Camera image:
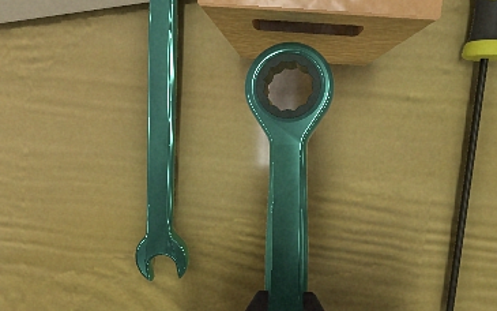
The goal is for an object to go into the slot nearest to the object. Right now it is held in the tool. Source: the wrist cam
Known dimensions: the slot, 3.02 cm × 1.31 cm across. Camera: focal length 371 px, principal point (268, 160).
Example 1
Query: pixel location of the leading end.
(290, 44)
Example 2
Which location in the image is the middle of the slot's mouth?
(306, 28)
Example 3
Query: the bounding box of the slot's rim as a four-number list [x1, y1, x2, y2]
[250, 18, 366, 36]
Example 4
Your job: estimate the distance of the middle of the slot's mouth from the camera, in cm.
11.0 cm
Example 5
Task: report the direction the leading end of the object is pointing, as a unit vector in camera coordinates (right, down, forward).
[0.02, -1.00, 0.02]
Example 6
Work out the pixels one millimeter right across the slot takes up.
3.6
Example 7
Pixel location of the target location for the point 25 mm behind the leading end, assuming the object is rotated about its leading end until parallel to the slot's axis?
(283, 131)
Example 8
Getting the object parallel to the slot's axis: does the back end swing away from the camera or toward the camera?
away
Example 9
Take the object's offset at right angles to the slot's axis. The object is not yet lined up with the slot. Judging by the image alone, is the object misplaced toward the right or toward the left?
Toward the left
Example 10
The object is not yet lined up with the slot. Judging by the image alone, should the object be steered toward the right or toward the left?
Toward the right
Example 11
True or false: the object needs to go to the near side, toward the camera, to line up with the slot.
True
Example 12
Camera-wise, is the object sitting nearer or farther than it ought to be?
farther
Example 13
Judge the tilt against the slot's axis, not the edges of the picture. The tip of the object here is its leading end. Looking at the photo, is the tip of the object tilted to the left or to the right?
To the left.
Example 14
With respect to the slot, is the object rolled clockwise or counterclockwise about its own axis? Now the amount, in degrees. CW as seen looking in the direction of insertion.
counterclockwise, 7°
